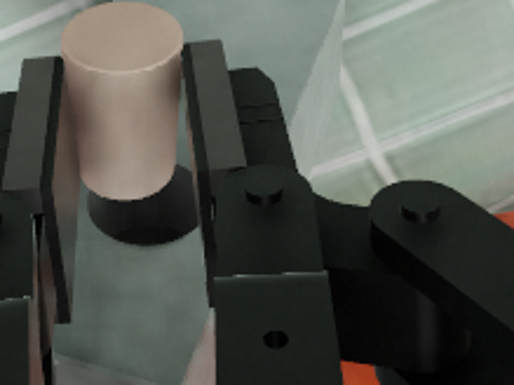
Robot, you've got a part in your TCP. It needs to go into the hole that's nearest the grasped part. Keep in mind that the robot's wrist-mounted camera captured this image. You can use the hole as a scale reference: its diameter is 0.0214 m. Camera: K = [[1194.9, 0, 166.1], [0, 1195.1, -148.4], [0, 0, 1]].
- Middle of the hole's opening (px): (147, 200)

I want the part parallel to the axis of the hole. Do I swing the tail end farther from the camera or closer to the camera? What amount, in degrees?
1° farther
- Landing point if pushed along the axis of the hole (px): (128, 230)
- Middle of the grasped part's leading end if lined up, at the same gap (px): (146, 138)
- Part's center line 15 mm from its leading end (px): (124, 95)
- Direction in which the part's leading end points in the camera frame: [0.01, 0.89, 0.46]
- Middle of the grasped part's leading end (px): (126, 167)
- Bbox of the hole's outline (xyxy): [86, 159, 208, 245]

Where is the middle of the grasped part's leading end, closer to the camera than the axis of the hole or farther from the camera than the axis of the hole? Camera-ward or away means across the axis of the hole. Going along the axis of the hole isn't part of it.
Closer

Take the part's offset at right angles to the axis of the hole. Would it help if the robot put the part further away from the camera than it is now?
Yes

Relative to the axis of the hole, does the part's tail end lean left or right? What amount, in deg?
0°

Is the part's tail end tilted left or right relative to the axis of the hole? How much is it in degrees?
0°
